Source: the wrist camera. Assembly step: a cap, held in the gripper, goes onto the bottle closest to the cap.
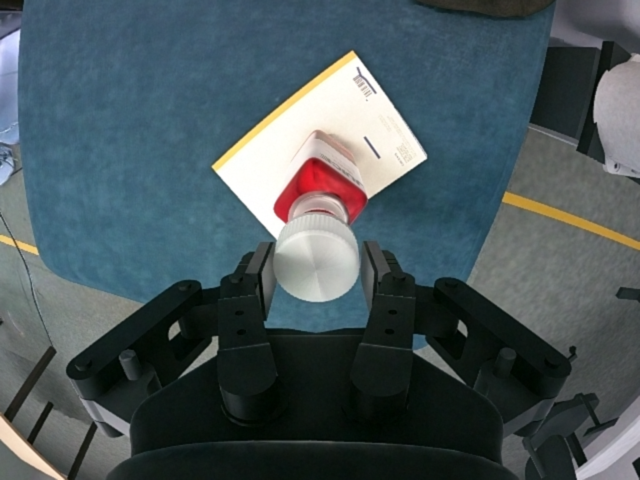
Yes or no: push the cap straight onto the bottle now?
No. Shift the cap 9 mm further from the camera. Then slide it straight on.
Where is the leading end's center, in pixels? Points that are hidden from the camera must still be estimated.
[317, 248]
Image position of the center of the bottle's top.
[318, 234]
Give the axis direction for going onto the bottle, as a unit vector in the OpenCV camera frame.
[0.01, -0.47, 0.88]
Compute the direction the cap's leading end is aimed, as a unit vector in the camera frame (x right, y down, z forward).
[0.01, -0.50, 0.87]
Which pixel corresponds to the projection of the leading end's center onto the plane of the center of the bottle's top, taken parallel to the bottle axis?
[318, 221]
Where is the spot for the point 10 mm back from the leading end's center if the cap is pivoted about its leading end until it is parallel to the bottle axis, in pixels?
[316, 258]
